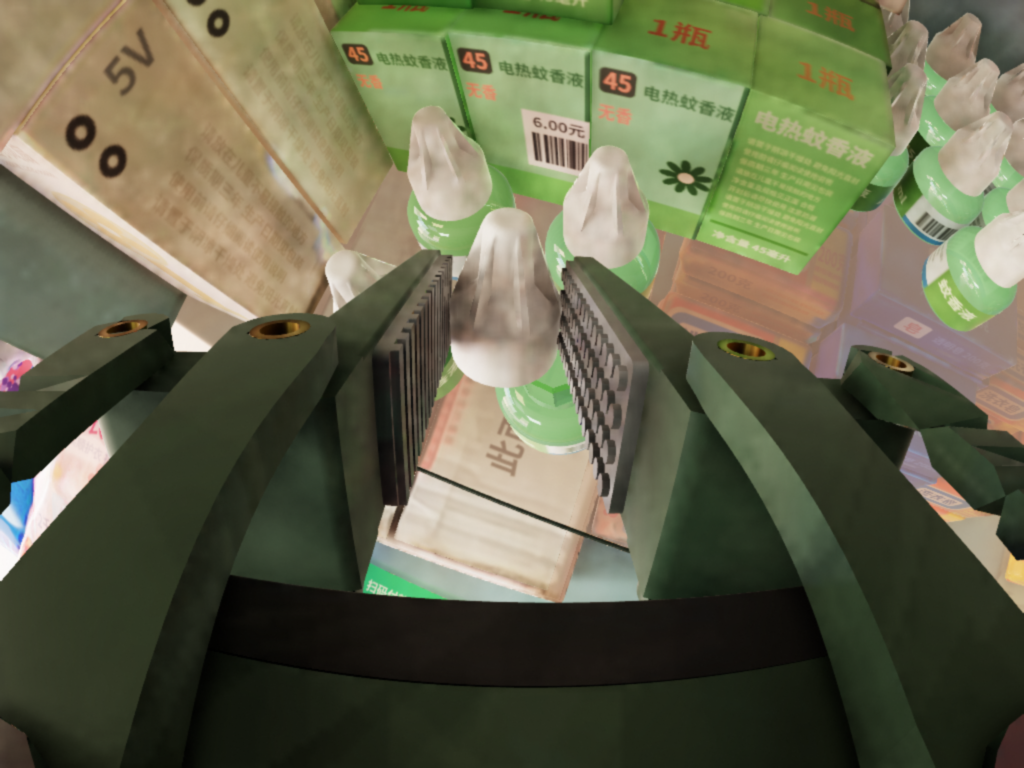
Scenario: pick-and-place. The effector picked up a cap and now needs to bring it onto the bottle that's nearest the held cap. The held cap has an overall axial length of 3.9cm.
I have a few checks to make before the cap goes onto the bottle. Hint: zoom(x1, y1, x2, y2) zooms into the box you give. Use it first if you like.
zoom(410, 180, 680, 450)
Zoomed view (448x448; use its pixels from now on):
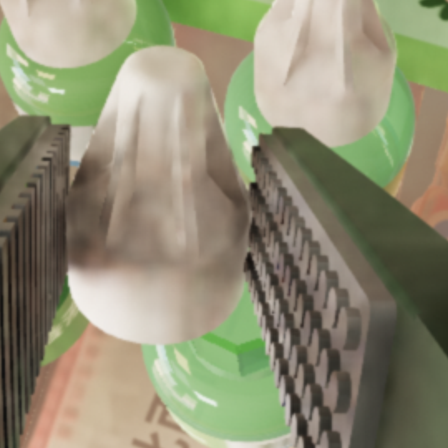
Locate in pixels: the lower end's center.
[156, 274]
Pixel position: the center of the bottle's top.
[241, 288]
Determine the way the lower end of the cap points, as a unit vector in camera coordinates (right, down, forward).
[-0.03, 0.60, 0.80]
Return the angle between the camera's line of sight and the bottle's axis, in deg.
19°
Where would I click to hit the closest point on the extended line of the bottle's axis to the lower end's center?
[240, 274]
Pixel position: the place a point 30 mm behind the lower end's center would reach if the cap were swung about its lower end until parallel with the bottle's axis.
[125, 192]
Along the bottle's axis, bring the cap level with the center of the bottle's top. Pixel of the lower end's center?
[161, 288]
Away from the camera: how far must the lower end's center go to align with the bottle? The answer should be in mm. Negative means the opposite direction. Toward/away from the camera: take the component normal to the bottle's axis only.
-3.2
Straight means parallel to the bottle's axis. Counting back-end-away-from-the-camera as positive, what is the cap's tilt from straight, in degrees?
20 degrees
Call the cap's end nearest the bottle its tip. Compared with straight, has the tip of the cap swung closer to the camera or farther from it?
closer
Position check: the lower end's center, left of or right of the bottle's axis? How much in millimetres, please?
left, 12.4 mm
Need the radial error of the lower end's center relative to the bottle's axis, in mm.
12.8 mm
